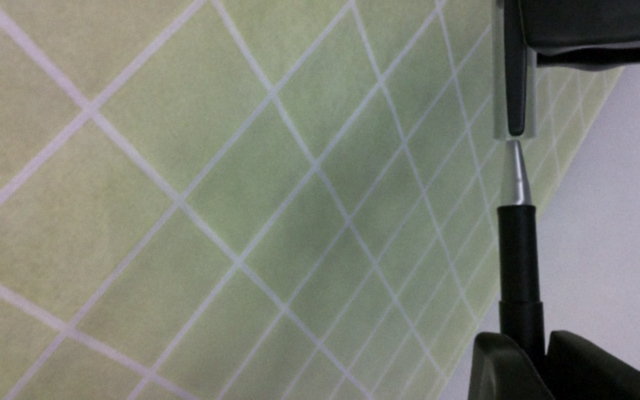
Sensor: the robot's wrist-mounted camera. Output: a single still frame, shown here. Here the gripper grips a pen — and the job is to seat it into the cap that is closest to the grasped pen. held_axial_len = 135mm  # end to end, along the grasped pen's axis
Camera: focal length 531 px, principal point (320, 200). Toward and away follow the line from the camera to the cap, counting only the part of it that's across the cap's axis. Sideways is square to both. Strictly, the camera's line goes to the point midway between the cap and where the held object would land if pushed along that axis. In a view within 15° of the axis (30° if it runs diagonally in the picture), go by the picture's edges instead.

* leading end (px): (512, 141)
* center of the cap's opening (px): (514, 139)
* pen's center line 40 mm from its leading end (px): (521, 316)
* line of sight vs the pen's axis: 78 degrees
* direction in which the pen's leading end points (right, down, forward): [0.00, -0.99, 0.12]
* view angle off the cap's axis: 86 degrees
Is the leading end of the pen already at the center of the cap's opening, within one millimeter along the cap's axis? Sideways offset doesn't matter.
yes
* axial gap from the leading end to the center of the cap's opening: 0.5 mm
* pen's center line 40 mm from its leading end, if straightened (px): (514, 311)
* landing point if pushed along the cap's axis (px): (512, 139)
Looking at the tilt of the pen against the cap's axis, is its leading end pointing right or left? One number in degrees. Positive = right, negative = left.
-2
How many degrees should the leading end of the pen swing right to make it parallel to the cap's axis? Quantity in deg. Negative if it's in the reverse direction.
2
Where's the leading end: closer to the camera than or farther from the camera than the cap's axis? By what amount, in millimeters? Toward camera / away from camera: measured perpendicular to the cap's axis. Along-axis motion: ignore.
Hard to tell from this view: somewhere between 3.0 mm closer and 11.0 mm farther. A closer look or another angle would help.
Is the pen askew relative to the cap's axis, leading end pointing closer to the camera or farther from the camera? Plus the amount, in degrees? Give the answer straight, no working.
farther, 9 degrees
